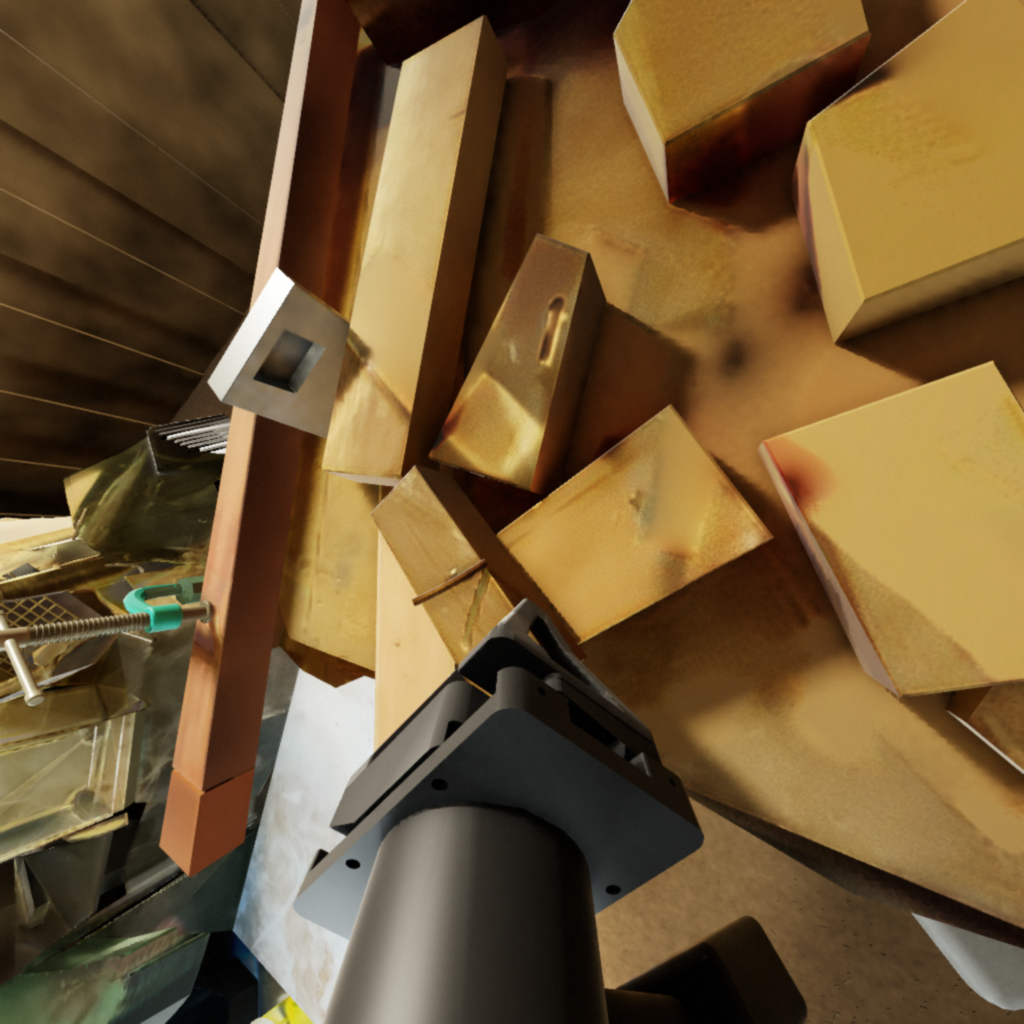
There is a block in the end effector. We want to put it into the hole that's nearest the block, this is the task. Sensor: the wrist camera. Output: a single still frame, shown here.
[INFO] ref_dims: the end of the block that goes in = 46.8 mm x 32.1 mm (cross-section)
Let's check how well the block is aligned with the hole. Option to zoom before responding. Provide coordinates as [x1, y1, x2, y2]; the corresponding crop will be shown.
[170, 280, 610, 720]
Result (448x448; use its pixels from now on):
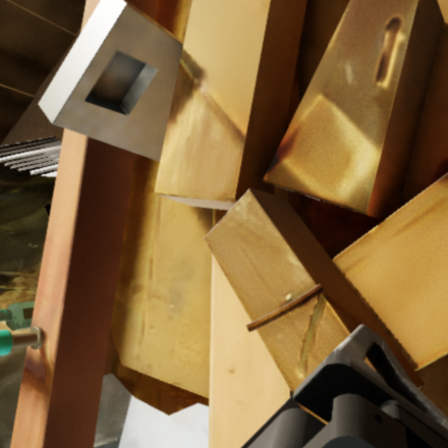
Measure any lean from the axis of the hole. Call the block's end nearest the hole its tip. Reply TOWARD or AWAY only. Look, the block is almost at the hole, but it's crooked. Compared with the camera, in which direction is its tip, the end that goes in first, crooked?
AWAY
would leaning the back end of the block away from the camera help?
yes
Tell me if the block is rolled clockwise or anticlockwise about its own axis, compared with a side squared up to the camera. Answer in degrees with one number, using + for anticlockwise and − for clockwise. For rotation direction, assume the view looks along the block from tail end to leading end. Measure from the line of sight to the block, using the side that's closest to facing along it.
27
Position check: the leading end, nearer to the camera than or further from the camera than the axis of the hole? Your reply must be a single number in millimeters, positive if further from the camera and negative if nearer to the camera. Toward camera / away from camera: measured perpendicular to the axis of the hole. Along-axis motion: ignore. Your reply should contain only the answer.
10.3
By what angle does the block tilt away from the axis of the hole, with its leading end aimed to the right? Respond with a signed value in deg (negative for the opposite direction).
8
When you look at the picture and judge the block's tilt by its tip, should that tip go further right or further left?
The tip should go further left.
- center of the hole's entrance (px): (122, 84)
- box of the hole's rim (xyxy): [84, 50, 158, 115]
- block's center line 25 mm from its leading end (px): (263, 246)
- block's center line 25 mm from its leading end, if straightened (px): (268, 243)
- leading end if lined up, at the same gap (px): (236, 211)
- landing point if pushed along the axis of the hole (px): (134, 92)
